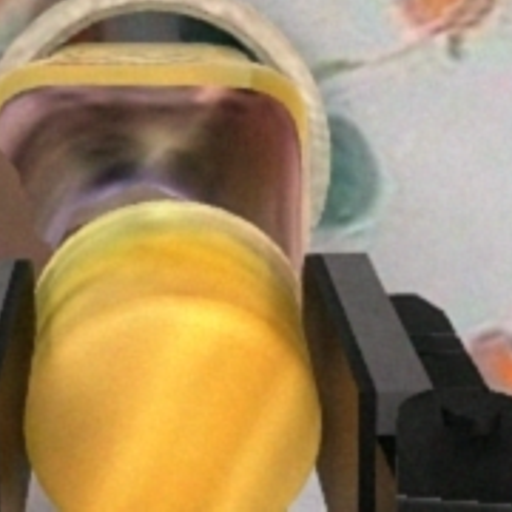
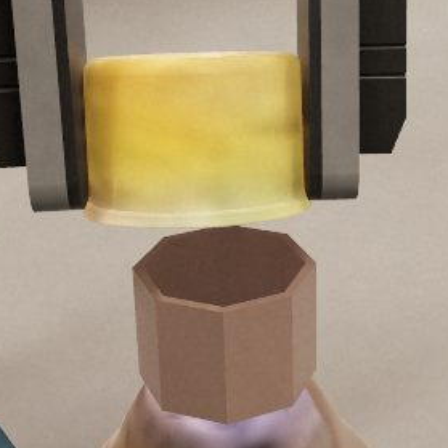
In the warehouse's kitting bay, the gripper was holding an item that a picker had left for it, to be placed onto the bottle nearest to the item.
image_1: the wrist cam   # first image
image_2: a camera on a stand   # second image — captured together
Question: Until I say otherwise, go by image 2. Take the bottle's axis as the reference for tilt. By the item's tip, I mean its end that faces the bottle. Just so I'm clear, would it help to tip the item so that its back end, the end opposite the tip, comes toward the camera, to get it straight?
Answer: Yes

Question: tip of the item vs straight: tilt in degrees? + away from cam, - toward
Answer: -17°

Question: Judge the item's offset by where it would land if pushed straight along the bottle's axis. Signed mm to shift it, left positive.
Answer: -3.5 mm
